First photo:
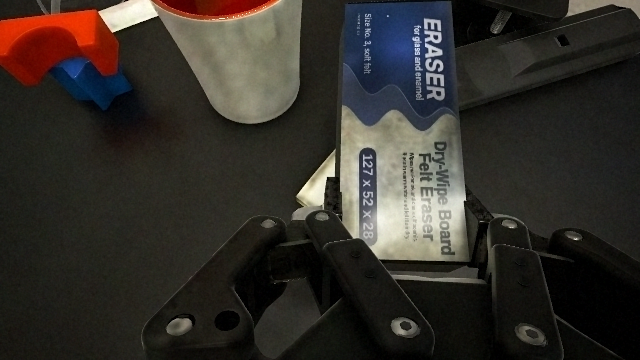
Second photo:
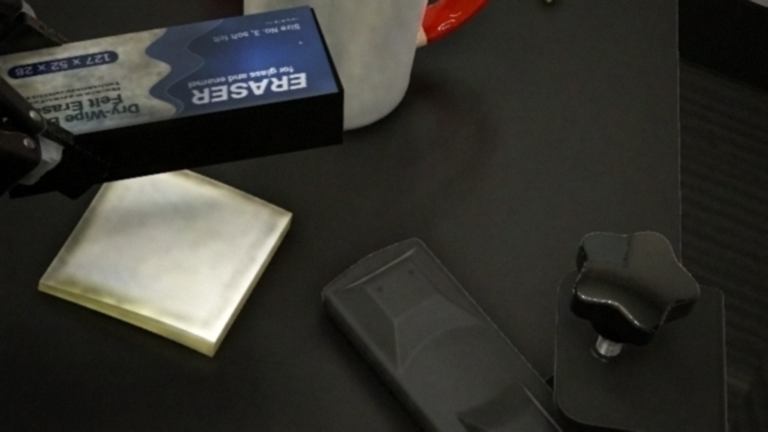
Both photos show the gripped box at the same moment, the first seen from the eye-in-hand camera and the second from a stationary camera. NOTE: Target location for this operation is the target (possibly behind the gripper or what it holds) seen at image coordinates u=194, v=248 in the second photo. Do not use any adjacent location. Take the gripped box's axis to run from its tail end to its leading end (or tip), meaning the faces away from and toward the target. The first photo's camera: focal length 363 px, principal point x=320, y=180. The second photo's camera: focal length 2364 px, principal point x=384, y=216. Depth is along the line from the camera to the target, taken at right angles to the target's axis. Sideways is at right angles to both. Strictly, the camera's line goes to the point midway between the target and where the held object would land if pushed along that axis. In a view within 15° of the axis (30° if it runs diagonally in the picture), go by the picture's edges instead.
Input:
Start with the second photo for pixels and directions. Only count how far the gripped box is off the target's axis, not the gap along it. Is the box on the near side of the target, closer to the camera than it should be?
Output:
No
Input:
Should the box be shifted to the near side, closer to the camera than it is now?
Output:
Yes
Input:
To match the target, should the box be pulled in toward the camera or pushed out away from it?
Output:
Pulled in
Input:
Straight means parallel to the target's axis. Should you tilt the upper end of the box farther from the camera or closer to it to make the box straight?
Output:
closer
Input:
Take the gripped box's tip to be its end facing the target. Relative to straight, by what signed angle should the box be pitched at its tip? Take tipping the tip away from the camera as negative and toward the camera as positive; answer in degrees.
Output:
-3°
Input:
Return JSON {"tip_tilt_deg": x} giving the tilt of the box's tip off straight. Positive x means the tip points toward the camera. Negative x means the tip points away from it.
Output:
{"tip_tilt_deg": 3}
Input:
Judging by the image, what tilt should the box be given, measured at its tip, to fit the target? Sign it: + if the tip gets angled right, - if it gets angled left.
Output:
-6°
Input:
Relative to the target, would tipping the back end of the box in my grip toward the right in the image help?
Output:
Yes
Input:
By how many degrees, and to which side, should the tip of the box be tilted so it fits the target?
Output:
6° to the left
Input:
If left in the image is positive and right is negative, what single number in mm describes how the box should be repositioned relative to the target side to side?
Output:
-14.0 mm
